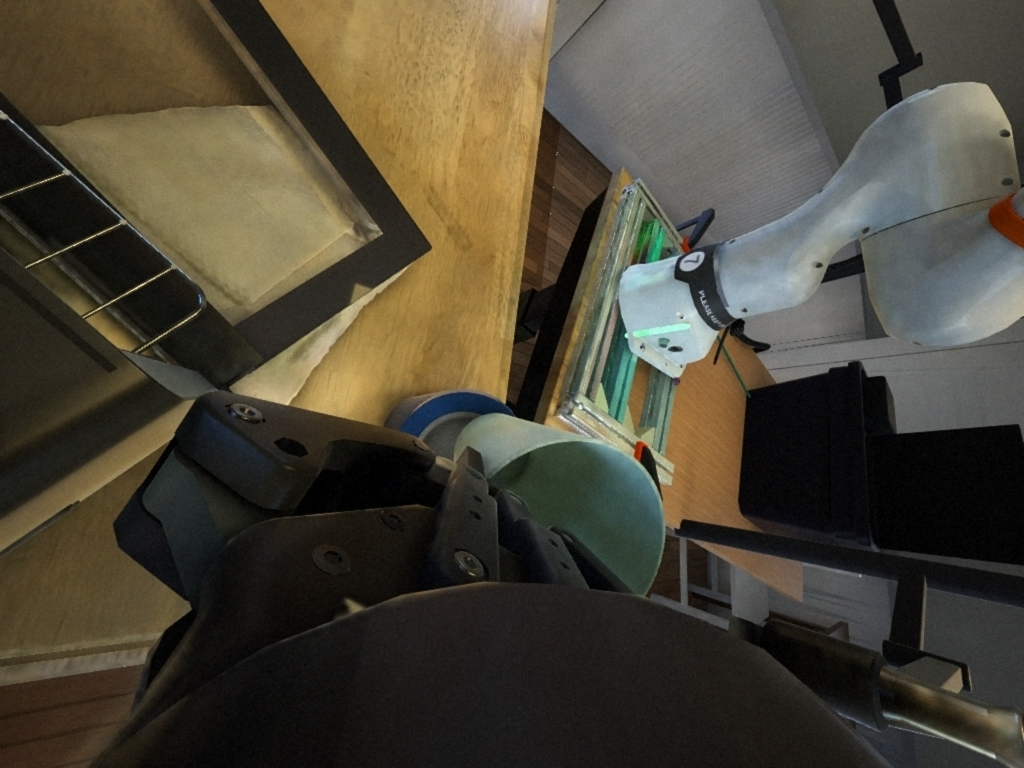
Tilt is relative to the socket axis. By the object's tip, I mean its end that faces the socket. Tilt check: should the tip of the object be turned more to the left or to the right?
right

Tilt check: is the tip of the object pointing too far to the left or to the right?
left

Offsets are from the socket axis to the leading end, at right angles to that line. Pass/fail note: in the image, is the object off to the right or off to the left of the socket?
Off to the right

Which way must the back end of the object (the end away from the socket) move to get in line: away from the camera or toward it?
Toward it

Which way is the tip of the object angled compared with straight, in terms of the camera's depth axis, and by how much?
Toward the camera, 2.7°

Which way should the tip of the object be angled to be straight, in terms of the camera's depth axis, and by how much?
Away from the camera, 2.7°

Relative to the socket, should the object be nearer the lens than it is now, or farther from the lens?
Farther

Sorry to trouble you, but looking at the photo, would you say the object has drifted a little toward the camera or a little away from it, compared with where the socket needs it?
toward
